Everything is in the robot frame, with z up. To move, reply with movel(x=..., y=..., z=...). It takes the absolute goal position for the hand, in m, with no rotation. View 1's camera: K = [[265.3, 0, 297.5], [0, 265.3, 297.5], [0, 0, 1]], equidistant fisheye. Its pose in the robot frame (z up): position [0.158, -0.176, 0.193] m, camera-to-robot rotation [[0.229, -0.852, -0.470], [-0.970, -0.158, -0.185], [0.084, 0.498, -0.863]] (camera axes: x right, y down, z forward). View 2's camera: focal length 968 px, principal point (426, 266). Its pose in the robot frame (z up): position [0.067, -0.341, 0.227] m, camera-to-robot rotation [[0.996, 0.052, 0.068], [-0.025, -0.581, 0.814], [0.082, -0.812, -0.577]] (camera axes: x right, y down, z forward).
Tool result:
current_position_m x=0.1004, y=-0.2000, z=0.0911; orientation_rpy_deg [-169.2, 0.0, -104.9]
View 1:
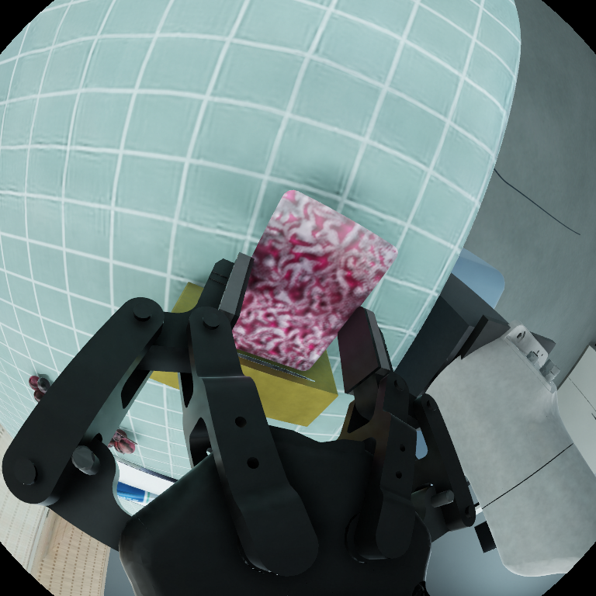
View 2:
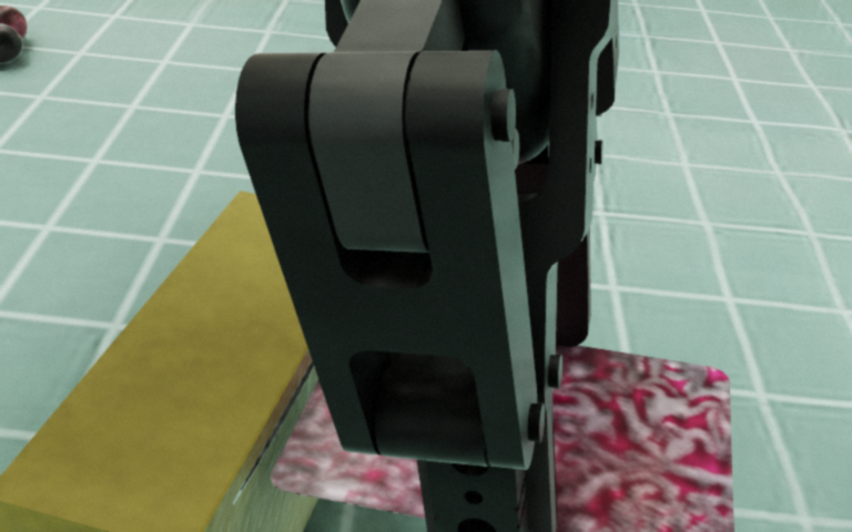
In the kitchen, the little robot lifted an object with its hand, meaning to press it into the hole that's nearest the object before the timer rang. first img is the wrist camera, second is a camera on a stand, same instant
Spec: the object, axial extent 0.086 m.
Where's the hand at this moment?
x=0.1004, y=-0.2000, z=0.0911
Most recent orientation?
[-169.2, 0.0, -104.9]
